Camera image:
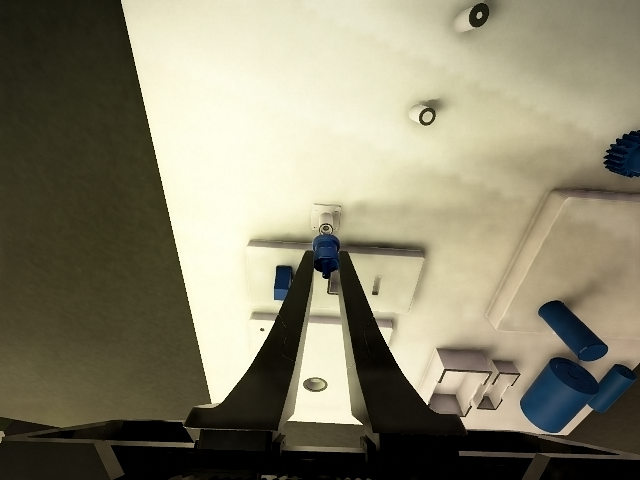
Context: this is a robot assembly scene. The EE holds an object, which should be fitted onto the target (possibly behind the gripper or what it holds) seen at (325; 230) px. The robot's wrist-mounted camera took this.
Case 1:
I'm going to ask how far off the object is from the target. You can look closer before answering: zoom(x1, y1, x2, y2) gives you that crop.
zoom(270, 200, 380, 310)
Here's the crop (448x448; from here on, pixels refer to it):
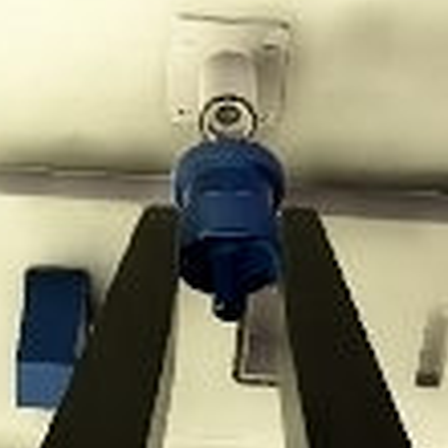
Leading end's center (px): [228, 175]
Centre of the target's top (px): [227, 122]
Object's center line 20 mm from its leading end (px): [228, 301]
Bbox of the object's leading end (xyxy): [172, 135, 284, 212]
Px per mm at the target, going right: 7.0
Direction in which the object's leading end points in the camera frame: [0.01, -0.72, 0.69]
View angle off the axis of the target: 28 deg
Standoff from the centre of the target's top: 18.4 mm
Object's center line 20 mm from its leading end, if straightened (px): [229, 266]
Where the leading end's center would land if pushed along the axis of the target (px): [228, 108]
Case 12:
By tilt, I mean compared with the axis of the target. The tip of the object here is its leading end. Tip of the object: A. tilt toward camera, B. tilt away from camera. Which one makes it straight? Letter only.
B
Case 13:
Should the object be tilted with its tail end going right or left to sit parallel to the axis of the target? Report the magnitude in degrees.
0 deg
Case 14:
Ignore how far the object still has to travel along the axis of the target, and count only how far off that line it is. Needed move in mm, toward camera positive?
-2.2 mm
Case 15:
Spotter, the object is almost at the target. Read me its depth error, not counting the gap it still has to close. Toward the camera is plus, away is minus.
+2.2 mm
